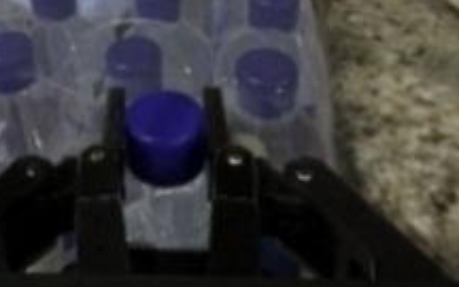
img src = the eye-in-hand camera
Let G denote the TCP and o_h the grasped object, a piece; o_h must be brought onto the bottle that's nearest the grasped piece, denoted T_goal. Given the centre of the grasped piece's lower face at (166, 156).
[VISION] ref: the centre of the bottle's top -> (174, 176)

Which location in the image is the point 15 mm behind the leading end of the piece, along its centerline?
(164, 124)
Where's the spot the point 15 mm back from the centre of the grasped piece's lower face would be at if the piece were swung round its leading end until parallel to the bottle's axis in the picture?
(164, 126)
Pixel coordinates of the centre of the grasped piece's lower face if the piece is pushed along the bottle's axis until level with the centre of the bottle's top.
(167, 172)
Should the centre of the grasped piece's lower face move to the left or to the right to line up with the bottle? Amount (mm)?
3 mm right
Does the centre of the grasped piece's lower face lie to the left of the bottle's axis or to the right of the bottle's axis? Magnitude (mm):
3 mm left
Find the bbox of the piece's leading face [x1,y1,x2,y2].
[125, 129, 206, 188]
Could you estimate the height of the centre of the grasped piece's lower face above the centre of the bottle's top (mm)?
8
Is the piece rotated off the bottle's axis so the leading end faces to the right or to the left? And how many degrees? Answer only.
0°
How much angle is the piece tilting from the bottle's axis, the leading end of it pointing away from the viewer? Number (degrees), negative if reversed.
-4
